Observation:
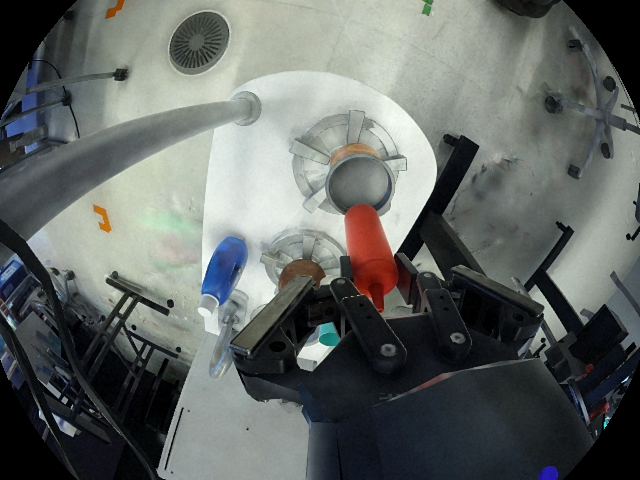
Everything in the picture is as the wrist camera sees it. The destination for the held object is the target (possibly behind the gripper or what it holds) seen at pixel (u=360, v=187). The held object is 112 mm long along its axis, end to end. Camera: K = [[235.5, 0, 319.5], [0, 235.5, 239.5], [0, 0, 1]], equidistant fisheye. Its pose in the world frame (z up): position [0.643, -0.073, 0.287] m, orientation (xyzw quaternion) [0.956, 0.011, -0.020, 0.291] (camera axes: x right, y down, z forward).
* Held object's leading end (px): (361,219)
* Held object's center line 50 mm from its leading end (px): (368,249)
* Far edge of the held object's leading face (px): (364,233)
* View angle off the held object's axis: 30°
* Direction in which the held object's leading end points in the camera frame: [0.04, -0.56, 0.83]
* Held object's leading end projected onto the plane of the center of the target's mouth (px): (361,217)
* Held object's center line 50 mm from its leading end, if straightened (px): (367,249)
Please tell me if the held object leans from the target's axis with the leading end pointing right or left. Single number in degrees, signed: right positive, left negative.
0
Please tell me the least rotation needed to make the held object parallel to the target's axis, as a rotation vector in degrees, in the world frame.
[0, 0, 0]
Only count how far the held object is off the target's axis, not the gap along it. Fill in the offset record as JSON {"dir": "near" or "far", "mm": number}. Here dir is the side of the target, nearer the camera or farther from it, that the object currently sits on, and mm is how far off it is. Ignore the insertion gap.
{"dir": "far", "mm": 30.9}
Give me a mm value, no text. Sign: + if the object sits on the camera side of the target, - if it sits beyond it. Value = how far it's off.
-30.9
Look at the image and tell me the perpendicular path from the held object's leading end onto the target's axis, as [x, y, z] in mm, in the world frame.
[-3.2, 31.5, 0.0]
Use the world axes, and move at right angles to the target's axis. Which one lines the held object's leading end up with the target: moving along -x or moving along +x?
-x
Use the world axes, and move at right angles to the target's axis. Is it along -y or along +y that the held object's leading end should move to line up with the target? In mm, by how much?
+y, 31.5 mm
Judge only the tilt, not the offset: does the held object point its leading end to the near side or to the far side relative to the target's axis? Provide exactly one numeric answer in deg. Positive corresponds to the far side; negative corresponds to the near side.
0
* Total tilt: 1°
